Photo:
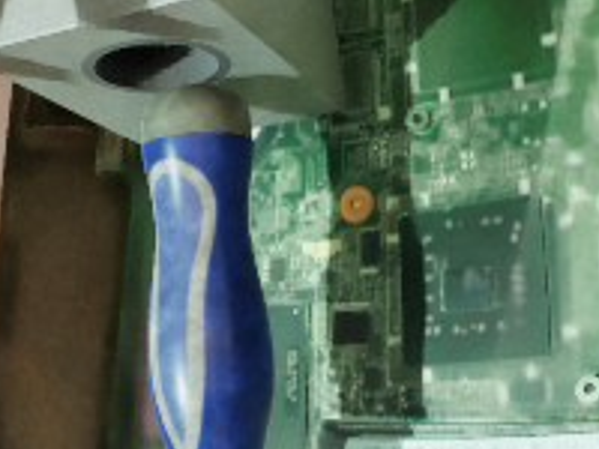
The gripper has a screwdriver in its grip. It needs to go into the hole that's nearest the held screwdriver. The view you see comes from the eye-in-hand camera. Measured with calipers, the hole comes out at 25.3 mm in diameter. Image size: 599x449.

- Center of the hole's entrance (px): x=156, y=68
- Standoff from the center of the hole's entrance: 2.5 mm
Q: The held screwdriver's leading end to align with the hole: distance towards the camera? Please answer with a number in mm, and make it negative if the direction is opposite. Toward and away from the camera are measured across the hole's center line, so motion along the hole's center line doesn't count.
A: 6.0
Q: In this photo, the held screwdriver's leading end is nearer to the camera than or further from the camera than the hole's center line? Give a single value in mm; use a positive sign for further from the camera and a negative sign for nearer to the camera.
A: 6.0
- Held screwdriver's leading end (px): x=194, y=88
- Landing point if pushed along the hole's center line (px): x=194, y=77
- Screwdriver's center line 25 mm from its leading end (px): x=201, y=207
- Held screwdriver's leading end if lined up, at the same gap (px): x=156, y=79
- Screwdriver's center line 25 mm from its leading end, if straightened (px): x=200, y=205
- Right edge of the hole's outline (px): x=218, y=65
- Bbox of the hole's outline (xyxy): [93, 43, 218, 89]
